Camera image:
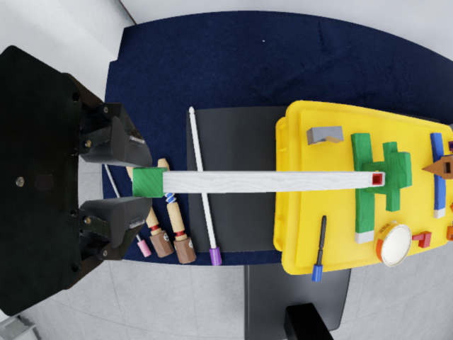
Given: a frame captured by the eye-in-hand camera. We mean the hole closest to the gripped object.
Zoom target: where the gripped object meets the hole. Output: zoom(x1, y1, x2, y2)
zoom(293, 90, 453, 250)
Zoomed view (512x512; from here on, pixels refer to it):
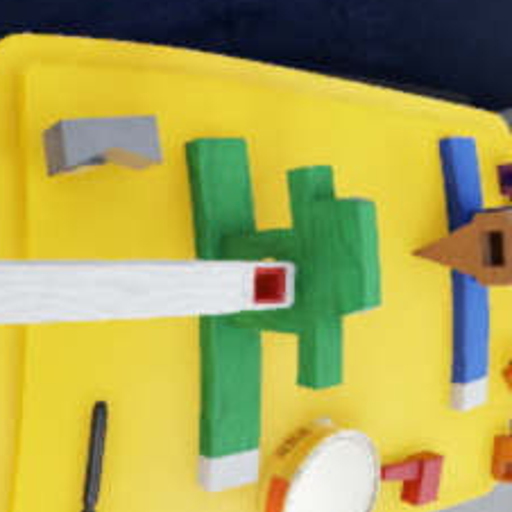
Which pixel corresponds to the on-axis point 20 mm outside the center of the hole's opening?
(474, 252)
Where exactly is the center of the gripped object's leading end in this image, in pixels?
(283, 283)
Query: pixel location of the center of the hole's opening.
(492, 249)
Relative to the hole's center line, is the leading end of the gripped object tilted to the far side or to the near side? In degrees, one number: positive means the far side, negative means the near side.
10
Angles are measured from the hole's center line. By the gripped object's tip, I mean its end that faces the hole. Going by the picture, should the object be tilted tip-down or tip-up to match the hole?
tip-up
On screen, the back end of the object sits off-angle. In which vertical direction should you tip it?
Down
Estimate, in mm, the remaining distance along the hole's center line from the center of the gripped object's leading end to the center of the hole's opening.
Can't tell exactly from this far: about 149 to 192 mm. A closer look would help.
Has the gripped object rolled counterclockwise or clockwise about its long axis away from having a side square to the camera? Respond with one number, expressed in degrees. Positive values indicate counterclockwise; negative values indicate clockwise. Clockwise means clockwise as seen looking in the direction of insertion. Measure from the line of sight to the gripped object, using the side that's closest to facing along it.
-5
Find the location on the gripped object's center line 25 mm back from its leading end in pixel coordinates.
(244, 284)
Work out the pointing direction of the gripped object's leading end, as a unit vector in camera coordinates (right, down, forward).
[0.99, 0.00, 0.12]
